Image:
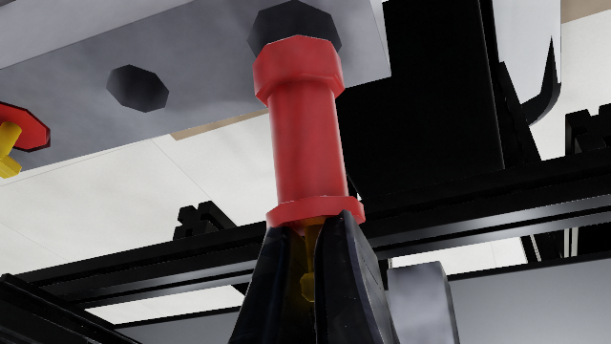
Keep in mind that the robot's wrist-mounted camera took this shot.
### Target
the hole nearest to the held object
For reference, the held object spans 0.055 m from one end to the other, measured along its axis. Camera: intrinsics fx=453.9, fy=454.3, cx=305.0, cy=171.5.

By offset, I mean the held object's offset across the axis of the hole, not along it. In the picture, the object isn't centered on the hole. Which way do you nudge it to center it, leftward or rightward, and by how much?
Leftward, 1 mm
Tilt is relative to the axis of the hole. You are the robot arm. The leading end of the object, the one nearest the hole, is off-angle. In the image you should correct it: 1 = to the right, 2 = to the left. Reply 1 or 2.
1
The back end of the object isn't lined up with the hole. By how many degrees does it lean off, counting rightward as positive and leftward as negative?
+10°
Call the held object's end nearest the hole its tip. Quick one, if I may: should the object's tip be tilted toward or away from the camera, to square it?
Away
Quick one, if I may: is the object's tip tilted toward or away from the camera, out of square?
Toward
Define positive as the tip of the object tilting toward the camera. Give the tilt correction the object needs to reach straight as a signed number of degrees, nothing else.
-20
